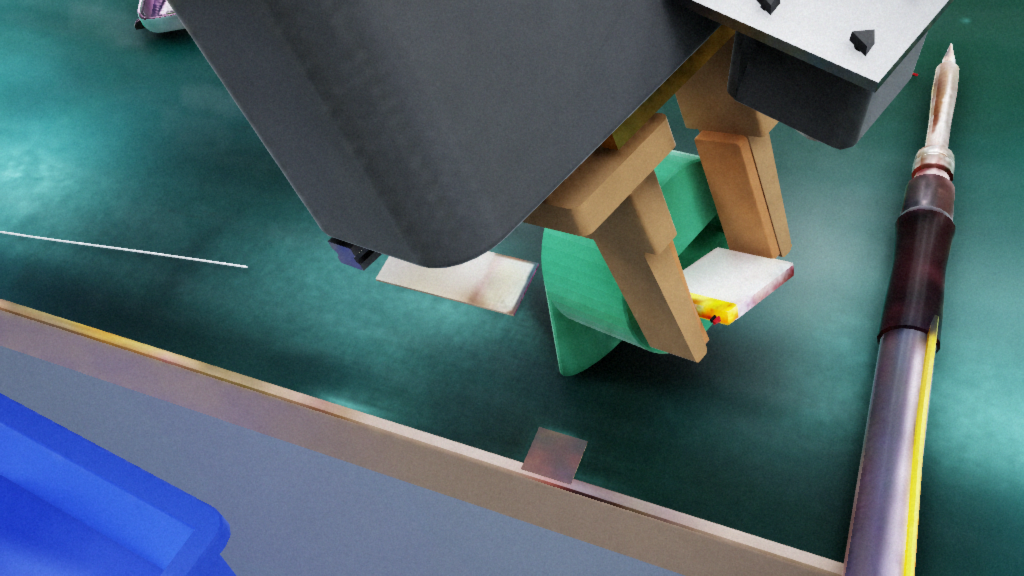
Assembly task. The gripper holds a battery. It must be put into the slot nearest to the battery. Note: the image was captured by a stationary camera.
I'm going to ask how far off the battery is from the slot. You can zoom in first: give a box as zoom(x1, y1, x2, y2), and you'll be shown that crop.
zoom(570, 180, 810, 420)
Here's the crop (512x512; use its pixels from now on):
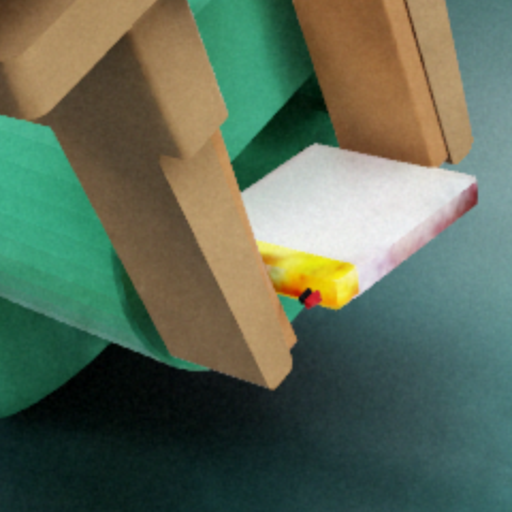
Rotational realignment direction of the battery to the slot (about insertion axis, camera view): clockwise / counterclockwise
counterclockwise
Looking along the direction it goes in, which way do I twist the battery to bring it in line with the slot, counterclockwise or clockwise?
Twist it 17° counterclockwise.
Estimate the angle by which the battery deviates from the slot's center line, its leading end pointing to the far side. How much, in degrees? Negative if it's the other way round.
-1
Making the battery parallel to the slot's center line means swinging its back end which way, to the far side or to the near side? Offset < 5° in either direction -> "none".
none
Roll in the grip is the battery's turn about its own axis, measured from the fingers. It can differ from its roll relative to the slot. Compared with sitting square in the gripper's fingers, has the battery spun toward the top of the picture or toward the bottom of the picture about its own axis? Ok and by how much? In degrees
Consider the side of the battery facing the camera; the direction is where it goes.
17° up
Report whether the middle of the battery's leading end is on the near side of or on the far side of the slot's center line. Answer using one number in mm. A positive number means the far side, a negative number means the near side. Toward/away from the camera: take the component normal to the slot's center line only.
-1.3
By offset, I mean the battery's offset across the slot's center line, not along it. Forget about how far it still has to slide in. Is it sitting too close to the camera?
Yes
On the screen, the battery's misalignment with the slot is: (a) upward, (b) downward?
(b) downward
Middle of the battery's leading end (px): (242, 201)
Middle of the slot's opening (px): (256, 167)
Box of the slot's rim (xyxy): [171, 66, 334, 272]
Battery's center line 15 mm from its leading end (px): (355, 236)
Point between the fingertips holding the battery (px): (324, 244)
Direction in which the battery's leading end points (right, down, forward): [-0.70, -0.26, 0.67]
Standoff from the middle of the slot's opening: 0.5 mm
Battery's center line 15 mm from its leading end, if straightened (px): (354, 237)
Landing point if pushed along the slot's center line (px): (238, 199)
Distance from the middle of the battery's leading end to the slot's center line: 4.3 mm
